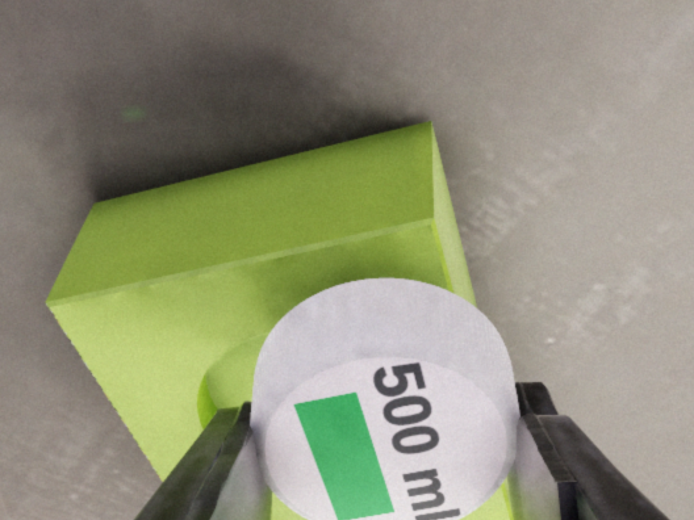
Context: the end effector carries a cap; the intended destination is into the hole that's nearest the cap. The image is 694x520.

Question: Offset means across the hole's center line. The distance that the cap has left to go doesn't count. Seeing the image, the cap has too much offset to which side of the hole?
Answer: The right

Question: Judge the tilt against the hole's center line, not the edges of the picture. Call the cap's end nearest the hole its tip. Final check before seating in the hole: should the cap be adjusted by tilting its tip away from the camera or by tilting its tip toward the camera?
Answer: It should be adjusted by tilting its tip 5° toward the camera.

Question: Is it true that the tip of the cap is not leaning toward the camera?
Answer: Yes

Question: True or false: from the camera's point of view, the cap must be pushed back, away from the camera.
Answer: True

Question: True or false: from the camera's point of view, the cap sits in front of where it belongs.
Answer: True

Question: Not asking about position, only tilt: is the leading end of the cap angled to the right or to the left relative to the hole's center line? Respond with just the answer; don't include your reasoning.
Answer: left

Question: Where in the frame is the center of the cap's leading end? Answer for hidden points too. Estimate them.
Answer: [382, 387]

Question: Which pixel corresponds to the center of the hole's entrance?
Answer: [311, 417]

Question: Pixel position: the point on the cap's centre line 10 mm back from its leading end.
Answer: [384, 439]

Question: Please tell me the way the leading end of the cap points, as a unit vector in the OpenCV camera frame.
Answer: [0.01, -0.63, 0.78]

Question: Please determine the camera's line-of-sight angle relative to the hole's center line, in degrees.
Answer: 46°

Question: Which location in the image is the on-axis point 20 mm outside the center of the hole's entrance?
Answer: [299, 519]

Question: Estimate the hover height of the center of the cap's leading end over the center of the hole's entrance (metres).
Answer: 0.0140 m

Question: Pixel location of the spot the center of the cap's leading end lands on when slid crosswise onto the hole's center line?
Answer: [303, 486]

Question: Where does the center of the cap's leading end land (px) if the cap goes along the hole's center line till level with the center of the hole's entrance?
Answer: [385, 318]
